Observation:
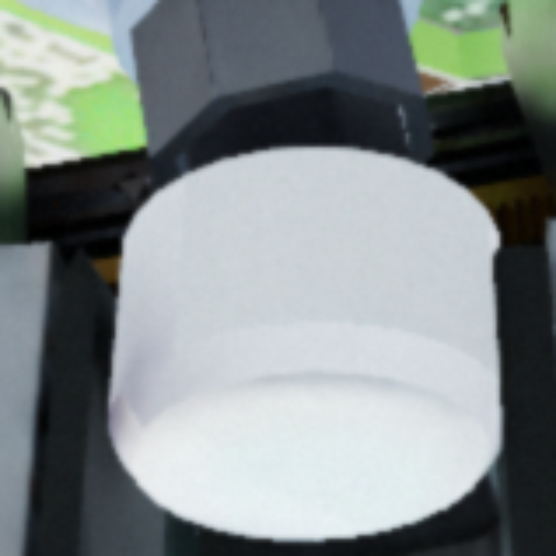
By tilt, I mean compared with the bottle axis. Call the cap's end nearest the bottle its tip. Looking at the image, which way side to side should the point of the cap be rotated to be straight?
Left
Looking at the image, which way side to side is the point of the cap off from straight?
Right
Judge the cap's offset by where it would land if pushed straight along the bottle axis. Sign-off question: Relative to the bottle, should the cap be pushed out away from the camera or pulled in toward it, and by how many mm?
In toward the camera, 3.3 mm
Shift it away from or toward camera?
Toward
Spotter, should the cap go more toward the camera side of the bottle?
Yes
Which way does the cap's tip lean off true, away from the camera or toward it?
Away
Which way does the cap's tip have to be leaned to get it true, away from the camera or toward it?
Toward
